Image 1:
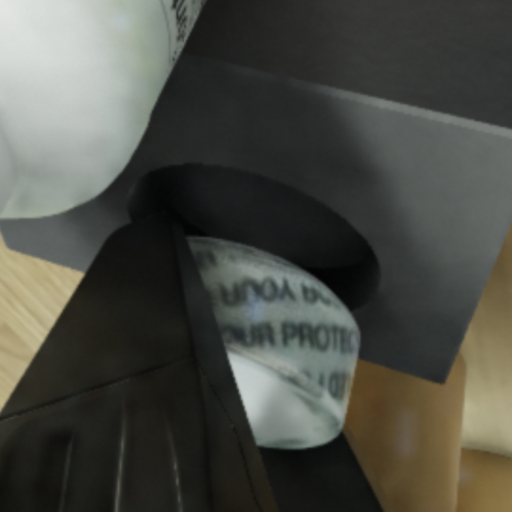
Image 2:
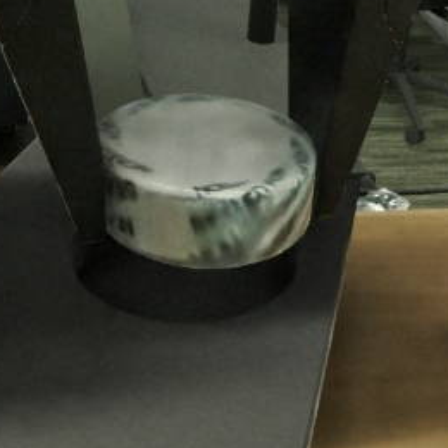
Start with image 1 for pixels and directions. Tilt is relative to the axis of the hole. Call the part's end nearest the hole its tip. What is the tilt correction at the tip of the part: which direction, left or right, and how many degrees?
Right, 2°

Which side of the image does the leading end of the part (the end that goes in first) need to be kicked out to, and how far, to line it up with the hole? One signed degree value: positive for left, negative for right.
-2°

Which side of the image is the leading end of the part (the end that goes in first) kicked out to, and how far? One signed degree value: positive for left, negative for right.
2°

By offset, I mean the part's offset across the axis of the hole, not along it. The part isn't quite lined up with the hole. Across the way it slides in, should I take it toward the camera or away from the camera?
toward

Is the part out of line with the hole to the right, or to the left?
right

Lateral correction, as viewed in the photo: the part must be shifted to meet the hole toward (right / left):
Left
